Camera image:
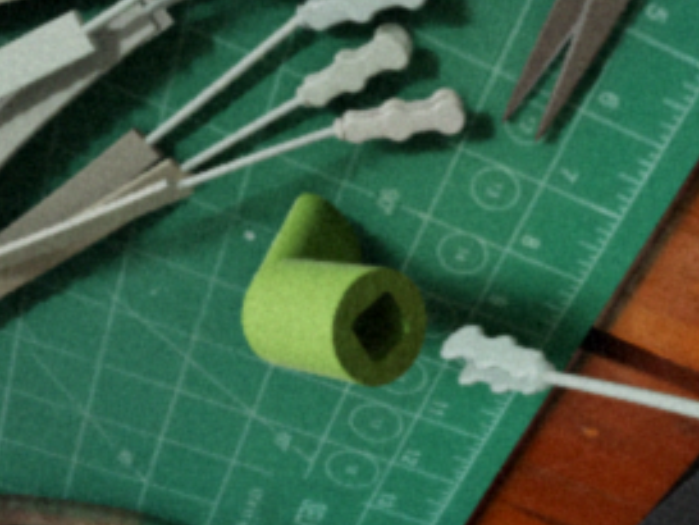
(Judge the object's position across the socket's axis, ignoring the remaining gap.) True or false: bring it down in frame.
False

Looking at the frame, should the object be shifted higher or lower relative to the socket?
Higher

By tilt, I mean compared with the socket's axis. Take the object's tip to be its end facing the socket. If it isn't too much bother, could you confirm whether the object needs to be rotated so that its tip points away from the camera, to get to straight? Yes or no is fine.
No

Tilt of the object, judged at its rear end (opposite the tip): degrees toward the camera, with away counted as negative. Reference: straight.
11°

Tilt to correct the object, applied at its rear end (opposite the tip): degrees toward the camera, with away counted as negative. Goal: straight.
-11°

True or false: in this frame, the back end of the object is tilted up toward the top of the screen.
False
